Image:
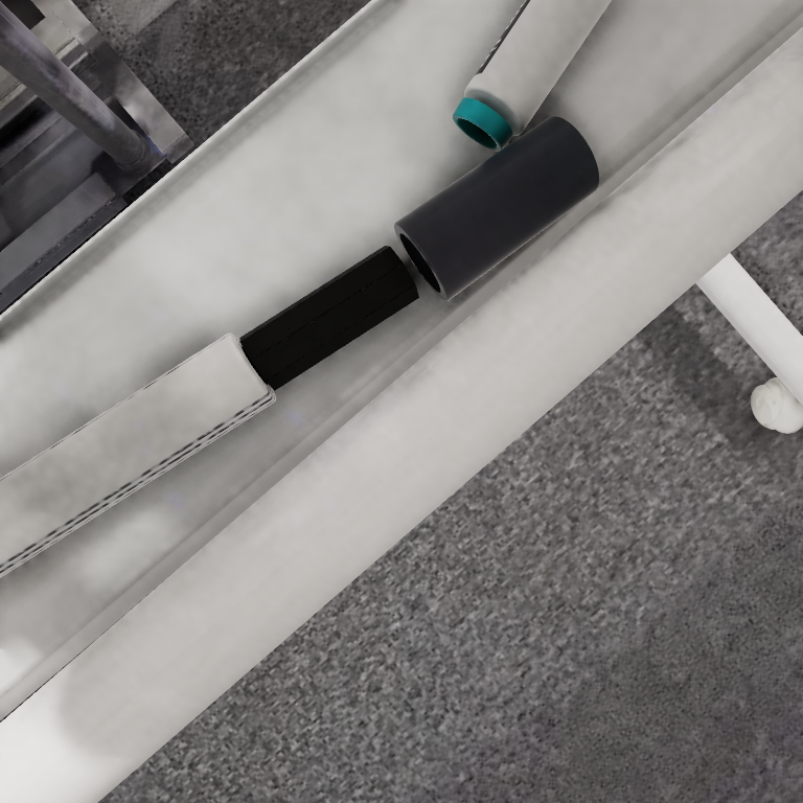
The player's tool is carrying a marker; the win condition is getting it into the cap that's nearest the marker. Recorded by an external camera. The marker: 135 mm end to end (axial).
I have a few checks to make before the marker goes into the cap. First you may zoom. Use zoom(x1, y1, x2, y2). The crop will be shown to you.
zoom(160, 160, 460, 460)
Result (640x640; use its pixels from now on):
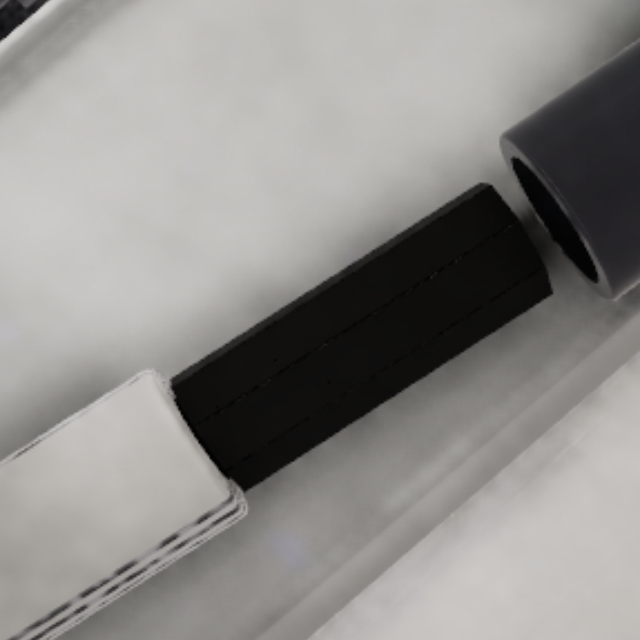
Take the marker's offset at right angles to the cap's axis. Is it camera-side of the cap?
No.
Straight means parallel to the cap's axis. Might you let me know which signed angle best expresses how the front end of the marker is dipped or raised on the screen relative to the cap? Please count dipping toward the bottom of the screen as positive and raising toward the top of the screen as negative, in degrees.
+3°
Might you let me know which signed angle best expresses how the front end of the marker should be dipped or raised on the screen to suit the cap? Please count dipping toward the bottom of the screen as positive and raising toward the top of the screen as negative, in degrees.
-3°
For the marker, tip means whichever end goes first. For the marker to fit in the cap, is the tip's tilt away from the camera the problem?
Yes
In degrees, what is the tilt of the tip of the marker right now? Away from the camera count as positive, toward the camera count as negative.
+3°
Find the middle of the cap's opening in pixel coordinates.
(558, 218)
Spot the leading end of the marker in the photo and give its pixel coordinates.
(516, 238)
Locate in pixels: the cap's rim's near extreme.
(568, 211)
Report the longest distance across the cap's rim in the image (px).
153
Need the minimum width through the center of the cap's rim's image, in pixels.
23
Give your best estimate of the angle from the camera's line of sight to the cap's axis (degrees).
81
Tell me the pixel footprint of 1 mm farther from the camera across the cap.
1.5
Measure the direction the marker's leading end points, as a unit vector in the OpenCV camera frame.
[0.83, -0.55, 0.07]
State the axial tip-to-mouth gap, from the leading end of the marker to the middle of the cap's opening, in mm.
4
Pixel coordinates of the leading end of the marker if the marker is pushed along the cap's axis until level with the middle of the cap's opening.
(549, 214)
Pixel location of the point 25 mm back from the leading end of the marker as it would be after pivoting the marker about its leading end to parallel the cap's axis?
(319, 378)
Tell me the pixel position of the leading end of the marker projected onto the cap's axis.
(524, 242)
